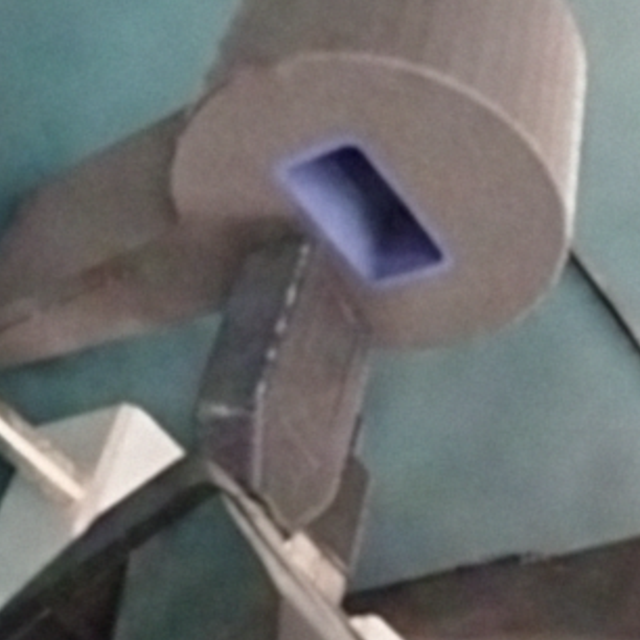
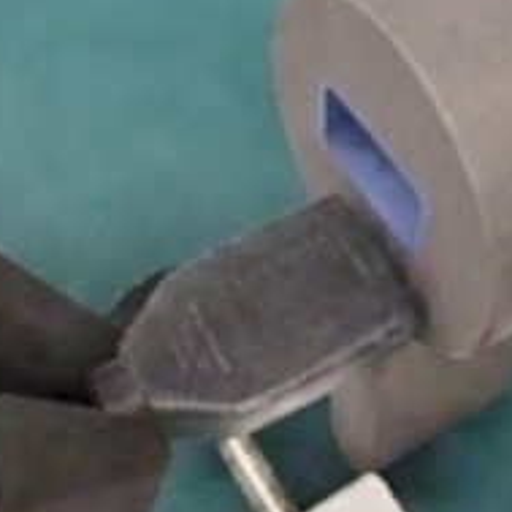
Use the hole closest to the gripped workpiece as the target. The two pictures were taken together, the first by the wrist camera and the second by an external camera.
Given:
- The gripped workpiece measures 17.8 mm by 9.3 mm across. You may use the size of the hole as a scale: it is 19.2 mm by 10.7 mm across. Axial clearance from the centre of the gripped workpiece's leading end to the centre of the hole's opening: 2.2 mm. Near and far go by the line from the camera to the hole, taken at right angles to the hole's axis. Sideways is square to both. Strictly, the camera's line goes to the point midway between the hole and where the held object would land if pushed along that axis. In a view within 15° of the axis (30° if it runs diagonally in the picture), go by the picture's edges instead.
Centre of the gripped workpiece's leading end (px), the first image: x=313, y=287
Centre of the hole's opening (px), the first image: x=363, y=216
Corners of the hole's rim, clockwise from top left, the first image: x=275, y=171, x=355, y=141, x=450, y=260, x=371, y=285
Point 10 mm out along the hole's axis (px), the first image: x=346, y=283
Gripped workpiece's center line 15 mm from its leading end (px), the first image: x=281, y=392
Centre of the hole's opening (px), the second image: x=369, y=167
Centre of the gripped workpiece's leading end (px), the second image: x=375, y=265
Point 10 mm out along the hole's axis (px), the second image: x=294, y=203
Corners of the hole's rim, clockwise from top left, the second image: x=325, y=80, x=422, y=196, x=414, y=258, x=322, y=142
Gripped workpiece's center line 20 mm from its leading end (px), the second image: x=222, y=346
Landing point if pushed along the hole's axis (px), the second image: x=390, y=257
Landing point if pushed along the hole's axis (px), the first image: x=317, y=273

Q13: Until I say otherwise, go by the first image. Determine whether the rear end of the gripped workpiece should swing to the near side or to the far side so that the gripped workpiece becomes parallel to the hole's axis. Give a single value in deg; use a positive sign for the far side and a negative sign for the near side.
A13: 0

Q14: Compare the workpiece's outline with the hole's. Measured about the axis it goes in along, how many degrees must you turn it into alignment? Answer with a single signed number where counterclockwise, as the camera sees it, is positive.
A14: +9 degrees

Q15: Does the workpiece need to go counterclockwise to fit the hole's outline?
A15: Yes

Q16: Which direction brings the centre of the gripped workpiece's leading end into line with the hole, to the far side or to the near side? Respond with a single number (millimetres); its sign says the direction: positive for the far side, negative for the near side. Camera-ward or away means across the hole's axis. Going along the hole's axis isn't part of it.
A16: -11.0

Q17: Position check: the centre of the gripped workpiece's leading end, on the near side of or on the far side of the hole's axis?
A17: Far side

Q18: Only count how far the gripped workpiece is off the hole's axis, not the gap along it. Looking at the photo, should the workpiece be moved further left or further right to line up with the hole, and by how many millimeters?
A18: Further right, 3.3 mm

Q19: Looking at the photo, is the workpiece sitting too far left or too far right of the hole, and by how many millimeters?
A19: Too far left, 3.3 mm

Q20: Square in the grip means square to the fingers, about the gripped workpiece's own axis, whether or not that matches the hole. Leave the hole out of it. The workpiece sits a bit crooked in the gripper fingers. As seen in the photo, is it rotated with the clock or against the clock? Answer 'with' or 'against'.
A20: with

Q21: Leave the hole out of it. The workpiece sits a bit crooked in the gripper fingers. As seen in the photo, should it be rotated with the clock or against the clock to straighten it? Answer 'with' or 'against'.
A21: against

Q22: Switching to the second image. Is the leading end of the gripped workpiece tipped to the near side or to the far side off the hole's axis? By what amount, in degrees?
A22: 1° to the near side
